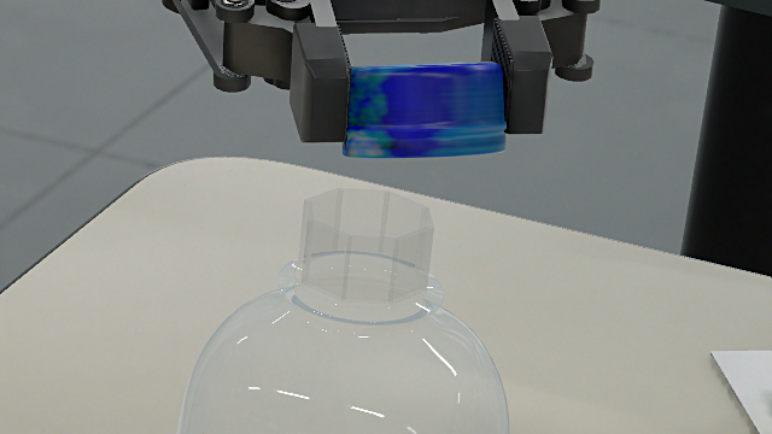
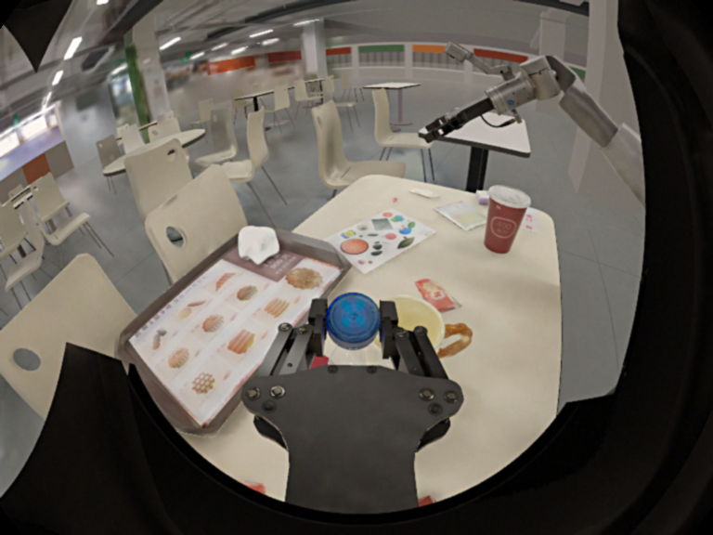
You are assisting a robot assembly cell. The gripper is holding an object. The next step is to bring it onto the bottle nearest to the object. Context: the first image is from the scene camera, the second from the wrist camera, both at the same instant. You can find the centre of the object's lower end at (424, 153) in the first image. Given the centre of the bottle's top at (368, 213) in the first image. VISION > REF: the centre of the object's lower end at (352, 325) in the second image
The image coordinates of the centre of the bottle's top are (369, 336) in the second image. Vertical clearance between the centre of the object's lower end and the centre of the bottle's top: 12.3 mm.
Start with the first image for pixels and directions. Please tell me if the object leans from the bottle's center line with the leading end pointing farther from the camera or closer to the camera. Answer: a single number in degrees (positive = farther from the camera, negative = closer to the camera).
-18.6

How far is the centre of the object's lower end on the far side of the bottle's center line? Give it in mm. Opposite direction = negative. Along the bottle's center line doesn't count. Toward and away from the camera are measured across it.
+3

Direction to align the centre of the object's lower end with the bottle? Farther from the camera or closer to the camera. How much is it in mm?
3 mm closer

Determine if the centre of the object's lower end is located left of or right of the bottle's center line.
right

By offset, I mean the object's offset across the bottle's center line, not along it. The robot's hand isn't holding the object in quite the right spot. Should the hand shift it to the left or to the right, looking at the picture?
It should shift it to the left.

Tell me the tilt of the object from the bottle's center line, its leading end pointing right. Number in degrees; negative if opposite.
+8.2
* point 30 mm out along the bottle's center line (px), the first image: (384, 67)
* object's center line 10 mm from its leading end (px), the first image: (422, 101)
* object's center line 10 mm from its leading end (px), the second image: (353, 320)
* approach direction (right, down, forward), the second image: [0.04, 0.77, 0.64]
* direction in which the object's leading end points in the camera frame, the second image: [-0.04, 0.51, 0.86]
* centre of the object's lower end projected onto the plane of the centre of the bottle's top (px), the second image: (353, 337)
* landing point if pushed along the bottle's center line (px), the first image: (417, 212)
